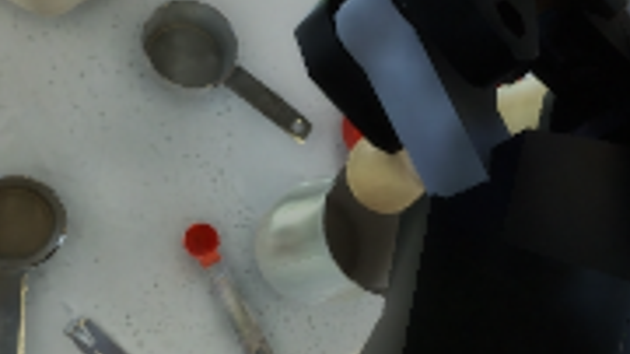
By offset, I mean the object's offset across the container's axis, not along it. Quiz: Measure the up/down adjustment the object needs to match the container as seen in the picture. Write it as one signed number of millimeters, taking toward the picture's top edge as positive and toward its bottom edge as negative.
-26.4 mm
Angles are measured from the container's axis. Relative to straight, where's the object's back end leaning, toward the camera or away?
It's leaning toward the camera.
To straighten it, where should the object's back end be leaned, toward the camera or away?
It should be leaned away from the camera.
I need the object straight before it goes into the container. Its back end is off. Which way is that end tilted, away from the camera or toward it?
Toward the camera.
